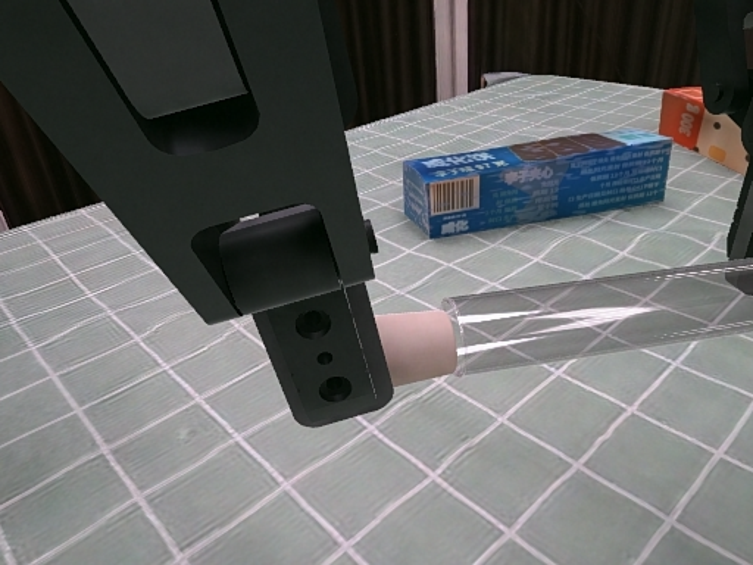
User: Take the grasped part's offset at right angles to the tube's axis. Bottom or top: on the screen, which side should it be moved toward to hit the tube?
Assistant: top
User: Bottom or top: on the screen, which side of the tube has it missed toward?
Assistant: bottom
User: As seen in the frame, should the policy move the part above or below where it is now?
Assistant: Above
